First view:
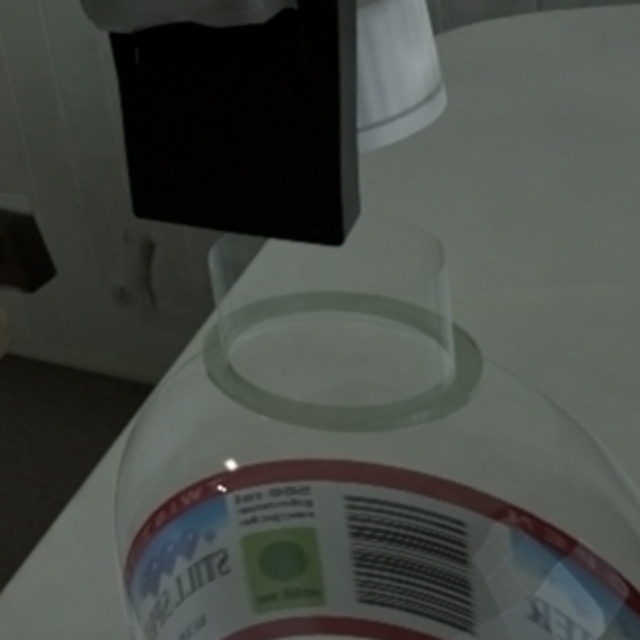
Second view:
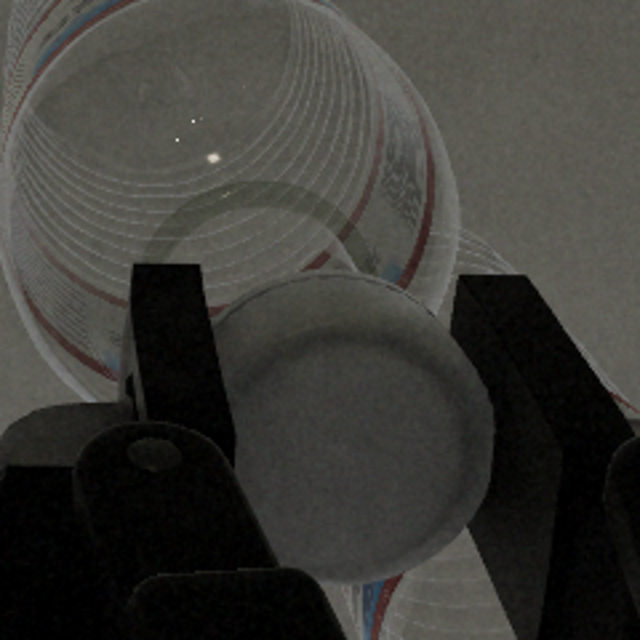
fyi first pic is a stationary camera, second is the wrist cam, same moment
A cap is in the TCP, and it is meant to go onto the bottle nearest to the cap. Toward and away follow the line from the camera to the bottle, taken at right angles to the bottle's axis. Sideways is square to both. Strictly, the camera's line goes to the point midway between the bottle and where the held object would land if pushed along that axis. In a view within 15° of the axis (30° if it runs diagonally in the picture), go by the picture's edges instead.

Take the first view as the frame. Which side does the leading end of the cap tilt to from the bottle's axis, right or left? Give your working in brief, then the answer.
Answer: Leading end at [300, 119]
10 mm back along its center line: [281, 41]
If it were straight, that would be at [289, 40]
The difference has a component of 8.0 px left
At about 10.04 px/mm, that's 8.0 / 10.04 = 0.8 mm
Its rear end leans asin(0.8 / 10) = 5° that way, so its leading end points right
Answer: Right
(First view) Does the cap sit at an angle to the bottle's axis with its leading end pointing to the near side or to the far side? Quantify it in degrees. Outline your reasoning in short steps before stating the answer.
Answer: If it were straight, the cap would be seen about 69° from end-on
It's seen about 70° from end-on
Its rear end leans 70 - 69 = 1° to the far side, so its leading end points to the near side
Answer: Near side, 1°
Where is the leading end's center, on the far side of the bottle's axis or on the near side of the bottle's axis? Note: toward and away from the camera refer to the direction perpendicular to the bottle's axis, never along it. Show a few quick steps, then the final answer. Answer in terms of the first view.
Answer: The first view: leading end at [300, 119], bottle at [331, 348]
The second view: leading end at [321, 402], bottle at [256, 303]
Let g be the gap along the axis, d the offset away from the first view's camera, and s the offset to the right in the first view
s ≈ -0.1 mm
In the first view it looks 27.0 mm out along the axis: 0.83 g + 0.55 d = 27.0
In the second view it looks 2.4 mm across the axis (right is positive): 0.99 d - 0.13 s = 2.4
Solving: g = 30.9 mm, d = 2.4 mm
Answer: Far side
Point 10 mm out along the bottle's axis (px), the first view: [322, 279]
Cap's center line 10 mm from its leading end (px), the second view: [340, 437]
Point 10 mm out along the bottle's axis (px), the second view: [268, 333]
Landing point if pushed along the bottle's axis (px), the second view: [276, 297]
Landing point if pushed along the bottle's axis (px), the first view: [328, 337]
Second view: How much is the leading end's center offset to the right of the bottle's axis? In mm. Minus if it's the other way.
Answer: 2.4
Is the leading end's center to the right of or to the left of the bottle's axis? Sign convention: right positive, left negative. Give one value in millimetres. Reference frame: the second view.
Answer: 2.4
